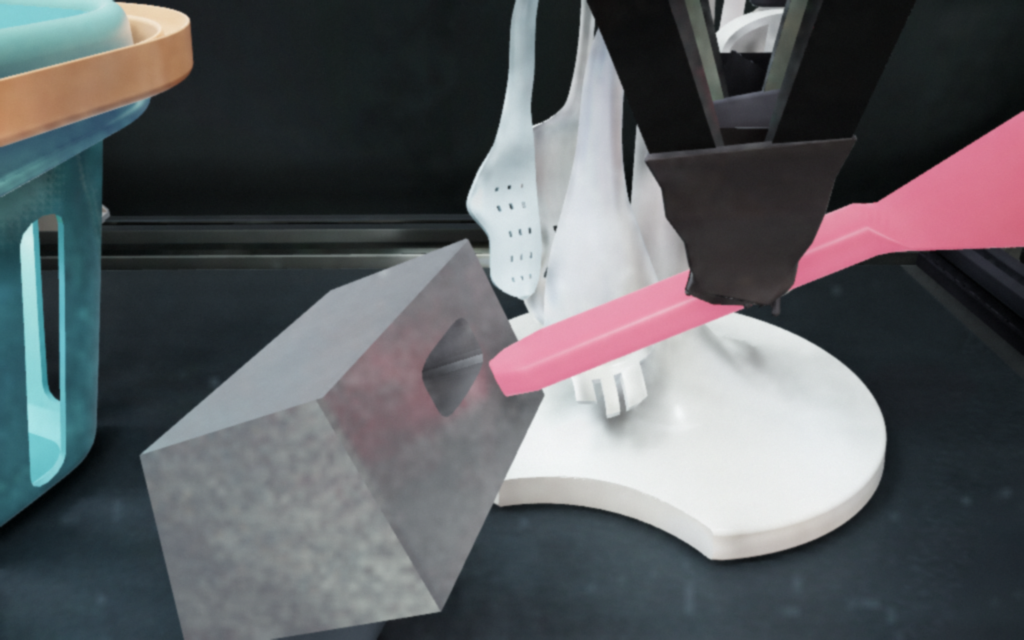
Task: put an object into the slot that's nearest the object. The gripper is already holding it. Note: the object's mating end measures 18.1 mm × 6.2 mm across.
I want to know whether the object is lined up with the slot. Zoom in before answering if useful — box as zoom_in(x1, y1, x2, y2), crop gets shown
zoom_in(380, 230, 790, 640)
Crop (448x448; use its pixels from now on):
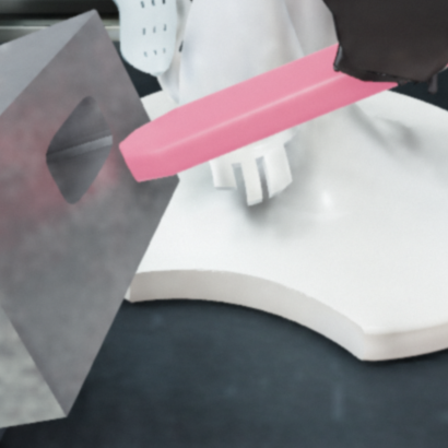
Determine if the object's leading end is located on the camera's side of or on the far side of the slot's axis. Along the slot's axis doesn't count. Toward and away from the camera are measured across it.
far side
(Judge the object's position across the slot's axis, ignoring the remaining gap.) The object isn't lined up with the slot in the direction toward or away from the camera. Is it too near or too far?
Too far
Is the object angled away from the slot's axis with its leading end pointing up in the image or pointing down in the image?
down
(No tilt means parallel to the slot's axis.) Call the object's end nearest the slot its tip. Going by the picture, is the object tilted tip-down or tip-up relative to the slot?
tip-down
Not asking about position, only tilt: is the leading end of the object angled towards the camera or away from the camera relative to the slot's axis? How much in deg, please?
towards, 1.5°
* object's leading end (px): [128, 157]
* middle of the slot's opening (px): [81, 148]
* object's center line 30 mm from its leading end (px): [289, 98]
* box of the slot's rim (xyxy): [46, 96, 112, 204]
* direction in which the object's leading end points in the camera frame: [-0.86, 0.34, 0.39]
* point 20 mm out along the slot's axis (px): [190, 114]
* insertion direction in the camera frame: [-0.86, 0.28, 0.42]
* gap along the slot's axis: 2.6 mm
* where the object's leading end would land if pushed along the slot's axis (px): [115, 160]
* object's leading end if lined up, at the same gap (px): [95, 144]
